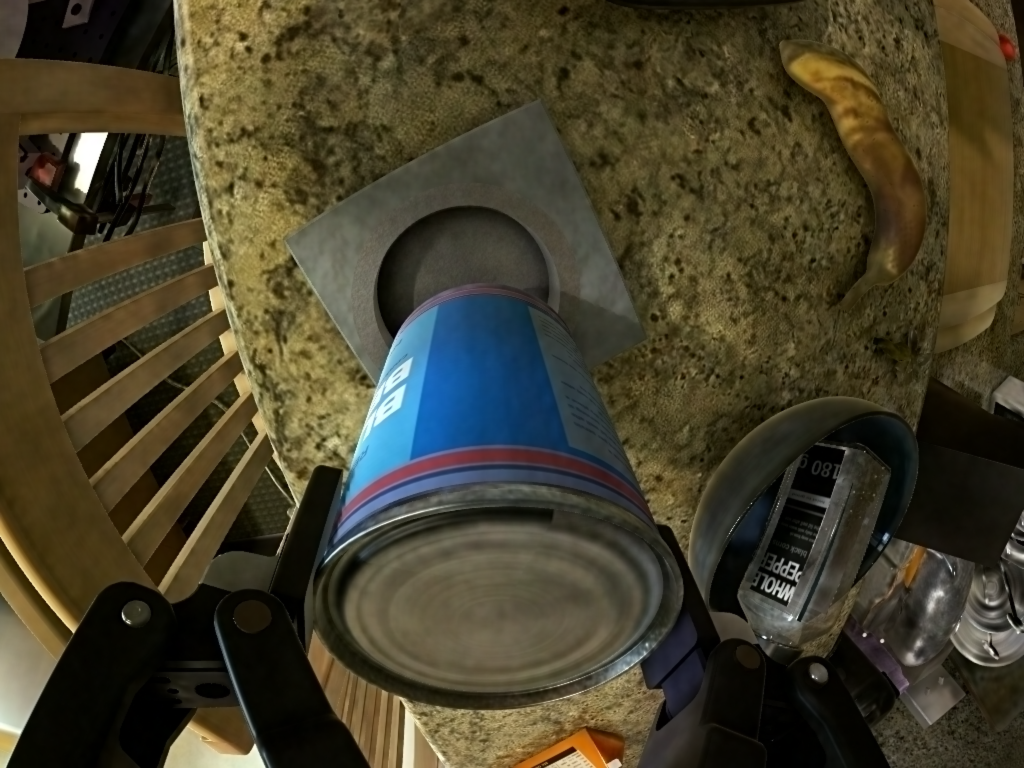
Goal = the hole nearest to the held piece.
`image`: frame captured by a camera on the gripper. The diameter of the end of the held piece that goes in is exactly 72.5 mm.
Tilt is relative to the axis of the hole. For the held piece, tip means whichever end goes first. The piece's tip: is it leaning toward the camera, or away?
toward
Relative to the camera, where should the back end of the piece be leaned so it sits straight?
Toward the camera
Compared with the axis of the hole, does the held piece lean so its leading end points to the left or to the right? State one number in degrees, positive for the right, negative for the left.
7
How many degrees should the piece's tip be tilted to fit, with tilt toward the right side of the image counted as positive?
-7°
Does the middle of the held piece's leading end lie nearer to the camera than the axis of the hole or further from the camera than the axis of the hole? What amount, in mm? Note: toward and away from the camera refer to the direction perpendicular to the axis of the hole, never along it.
further, 24.9 mm
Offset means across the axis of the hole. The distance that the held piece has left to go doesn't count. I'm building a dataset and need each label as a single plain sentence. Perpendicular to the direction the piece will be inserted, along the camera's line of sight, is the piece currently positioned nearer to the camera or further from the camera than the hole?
It is positioned further from the camera.
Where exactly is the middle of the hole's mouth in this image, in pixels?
(468, 300)
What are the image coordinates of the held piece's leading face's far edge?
(511, 445)
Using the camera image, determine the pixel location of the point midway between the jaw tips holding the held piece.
(492, 506)
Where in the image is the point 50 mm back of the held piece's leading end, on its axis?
(487, 450)
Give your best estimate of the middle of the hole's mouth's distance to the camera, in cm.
19.4 cm
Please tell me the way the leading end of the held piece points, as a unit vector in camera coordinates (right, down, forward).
[-0.07, -0.47, 0.88]
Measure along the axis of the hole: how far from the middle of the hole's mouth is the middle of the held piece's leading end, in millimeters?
Hard to tell from nearly end-on: probably 3 to 23 mm. A side view would help.
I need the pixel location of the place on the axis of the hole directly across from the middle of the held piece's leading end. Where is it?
(472, 309)
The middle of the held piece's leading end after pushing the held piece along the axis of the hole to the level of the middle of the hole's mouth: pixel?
(479, 359)
